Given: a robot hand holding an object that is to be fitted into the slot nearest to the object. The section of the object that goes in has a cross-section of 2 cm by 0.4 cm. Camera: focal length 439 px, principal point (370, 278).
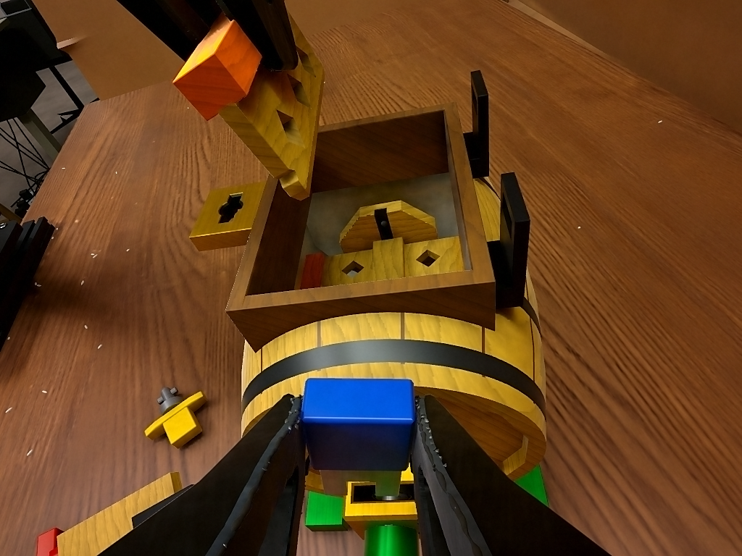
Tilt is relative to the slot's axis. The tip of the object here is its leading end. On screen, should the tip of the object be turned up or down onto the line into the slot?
up
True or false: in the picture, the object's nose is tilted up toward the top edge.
False
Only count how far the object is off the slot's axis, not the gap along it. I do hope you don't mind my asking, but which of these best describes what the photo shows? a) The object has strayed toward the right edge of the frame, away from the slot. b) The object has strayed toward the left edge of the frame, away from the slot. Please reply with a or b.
b
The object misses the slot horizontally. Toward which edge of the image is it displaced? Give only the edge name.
left
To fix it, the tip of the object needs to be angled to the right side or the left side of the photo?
It needs to be angled to the right side.
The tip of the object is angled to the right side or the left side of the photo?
It is angled to the left side.
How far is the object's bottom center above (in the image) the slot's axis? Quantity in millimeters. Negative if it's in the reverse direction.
-6.8
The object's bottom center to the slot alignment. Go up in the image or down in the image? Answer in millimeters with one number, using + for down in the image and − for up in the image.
-6.8
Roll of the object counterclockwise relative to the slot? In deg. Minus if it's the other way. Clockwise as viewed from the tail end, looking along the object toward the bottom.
1
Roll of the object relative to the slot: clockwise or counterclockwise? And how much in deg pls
1 deg counterclockwise
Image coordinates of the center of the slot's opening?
(384, 491)
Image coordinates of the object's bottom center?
(361, 491)
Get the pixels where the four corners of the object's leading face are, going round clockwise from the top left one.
(328, 485), (396, 486), (396, 498), (327, 497)
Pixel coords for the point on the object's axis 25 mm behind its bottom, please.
(360, 453)
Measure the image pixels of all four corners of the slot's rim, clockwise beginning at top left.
(353, 484), (417, 481), (417, 500), (352, 502)
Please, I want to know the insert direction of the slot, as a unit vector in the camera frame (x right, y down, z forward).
[0.20, 0.66, 0.72]
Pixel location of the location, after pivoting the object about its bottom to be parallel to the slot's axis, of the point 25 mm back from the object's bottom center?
(339, 458)
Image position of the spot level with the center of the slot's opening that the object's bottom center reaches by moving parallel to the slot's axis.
(377, 515)
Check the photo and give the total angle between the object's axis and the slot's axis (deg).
12
